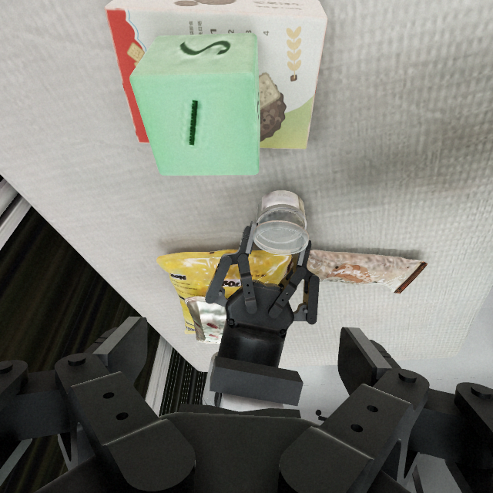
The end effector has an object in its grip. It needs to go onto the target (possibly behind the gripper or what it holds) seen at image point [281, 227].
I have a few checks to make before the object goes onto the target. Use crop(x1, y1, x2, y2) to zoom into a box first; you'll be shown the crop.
crop(230, 190, 330, 290)
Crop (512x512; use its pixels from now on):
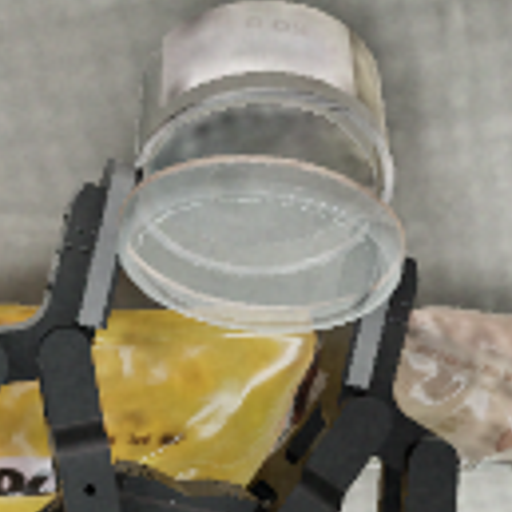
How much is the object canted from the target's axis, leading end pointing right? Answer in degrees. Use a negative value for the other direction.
7
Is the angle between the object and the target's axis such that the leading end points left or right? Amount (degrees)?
7 degrees right
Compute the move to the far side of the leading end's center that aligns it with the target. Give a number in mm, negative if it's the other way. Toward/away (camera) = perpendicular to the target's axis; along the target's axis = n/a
-0.1
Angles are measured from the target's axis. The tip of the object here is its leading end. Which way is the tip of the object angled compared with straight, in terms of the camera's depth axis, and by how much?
Toward the camera, 11°
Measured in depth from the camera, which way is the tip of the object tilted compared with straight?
Toward the camera
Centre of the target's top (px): [261, 189]
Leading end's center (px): [260, 236]
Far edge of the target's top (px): [264, 277]
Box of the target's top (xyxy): [131, 91, 394, 276]
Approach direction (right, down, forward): [0.04, -0.75, 0.66]
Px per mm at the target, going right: 4.5
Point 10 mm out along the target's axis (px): [263, 221]
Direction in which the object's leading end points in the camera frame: [0.14, -0.86, 0.49]
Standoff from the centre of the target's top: 14.4 mm
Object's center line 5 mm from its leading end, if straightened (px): [261, 252]
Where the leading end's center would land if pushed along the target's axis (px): [258, 189]
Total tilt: 13 degrees
